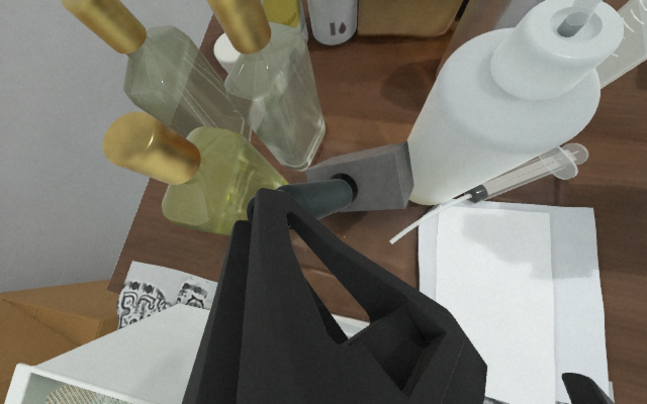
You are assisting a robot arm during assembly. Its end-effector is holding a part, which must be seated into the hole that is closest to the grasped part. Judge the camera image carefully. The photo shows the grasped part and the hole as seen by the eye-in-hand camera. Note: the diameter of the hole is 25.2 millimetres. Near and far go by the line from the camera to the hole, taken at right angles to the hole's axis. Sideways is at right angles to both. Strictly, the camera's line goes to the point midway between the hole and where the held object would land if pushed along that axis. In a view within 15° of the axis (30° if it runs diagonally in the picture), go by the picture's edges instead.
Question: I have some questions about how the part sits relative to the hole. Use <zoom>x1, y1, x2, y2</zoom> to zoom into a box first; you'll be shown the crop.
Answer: <zoom>250, 150, 370, 270</zoom>
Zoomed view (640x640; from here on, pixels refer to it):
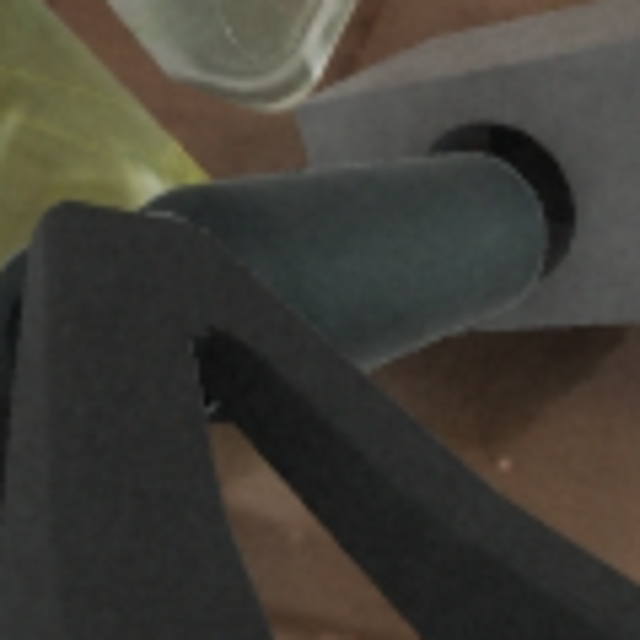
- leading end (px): x=473, y=234
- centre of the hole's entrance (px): x=492, y=207
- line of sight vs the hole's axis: 31°
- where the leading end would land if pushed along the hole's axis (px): x=481, y=228
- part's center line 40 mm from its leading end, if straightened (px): x=330, y=357

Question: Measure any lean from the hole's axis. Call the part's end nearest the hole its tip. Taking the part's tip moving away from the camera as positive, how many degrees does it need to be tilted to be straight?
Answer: -9°

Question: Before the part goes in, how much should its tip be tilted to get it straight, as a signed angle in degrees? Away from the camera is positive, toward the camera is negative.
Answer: -9°

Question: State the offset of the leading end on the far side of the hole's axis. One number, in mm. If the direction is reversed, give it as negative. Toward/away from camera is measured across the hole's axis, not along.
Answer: 3.7

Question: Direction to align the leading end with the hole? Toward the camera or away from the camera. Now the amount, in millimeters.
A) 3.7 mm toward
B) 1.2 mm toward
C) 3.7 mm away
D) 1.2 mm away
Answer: A
